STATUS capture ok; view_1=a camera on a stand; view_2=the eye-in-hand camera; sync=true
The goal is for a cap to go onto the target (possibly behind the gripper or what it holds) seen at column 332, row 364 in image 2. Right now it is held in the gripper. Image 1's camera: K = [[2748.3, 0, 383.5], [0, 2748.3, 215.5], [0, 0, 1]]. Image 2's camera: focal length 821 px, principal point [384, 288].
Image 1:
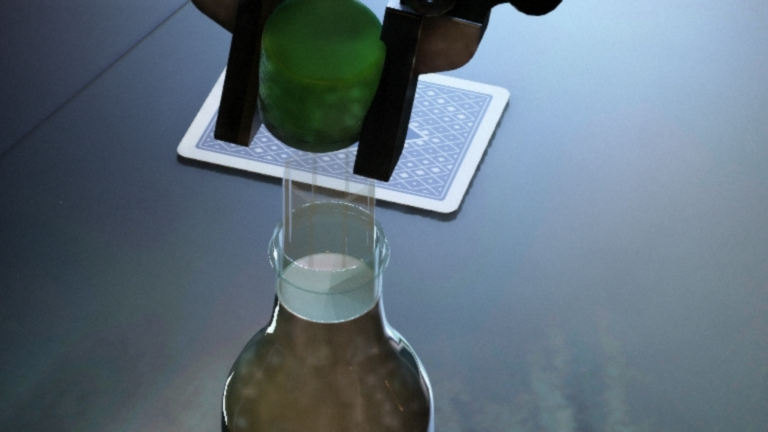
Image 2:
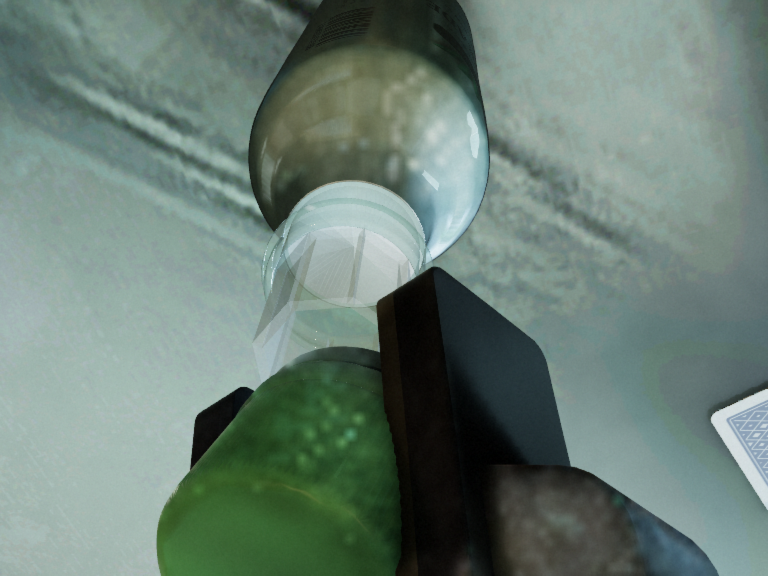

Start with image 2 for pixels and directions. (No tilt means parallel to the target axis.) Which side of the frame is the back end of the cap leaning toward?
Left
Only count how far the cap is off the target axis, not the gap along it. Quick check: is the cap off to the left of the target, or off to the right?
It's off to the right.
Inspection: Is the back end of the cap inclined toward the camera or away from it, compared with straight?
The back end is inclined 3° toward the camera.
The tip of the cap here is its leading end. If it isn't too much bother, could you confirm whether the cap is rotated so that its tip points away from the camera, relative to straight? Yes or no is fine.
Yes
